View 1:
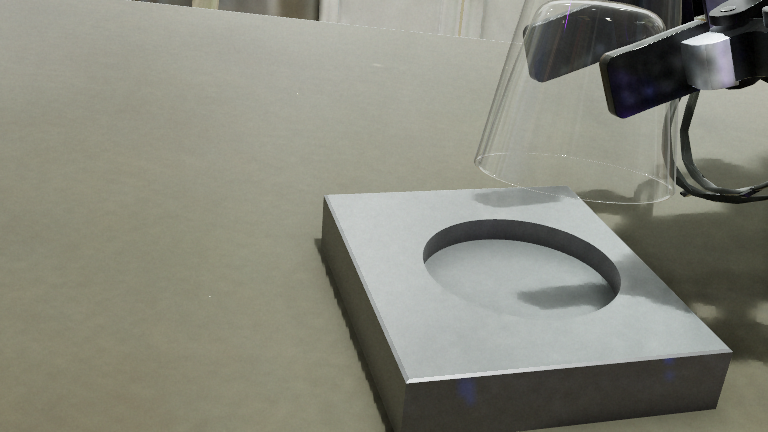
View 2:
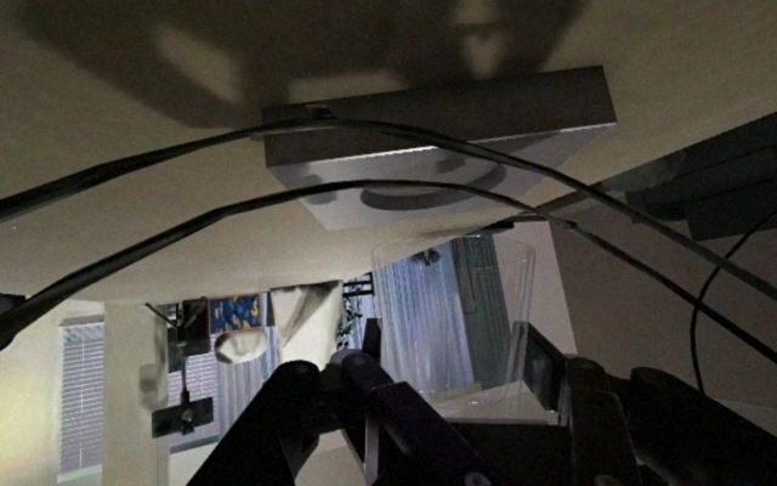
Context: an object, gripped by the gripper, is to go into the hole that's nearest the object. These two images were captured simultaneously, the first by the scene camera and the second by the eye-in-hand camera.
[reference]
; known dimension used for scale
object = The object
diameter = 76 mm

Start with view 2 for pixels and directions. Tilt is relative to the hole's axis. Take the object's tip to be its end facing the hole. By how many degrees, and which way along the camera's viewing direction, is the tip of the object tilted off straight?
6° away from the camera

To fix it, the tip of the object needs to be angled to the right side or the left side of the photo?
It needs to be angled to the left side.

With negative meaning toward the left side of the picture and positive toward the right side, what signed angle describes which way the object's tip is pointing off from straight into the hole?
+9°

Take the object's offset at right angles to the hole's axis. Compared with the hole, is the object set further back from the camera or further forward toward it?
Further forward

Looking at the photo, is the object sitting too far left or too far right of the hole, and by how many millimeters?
Too far right, 3.3 mm
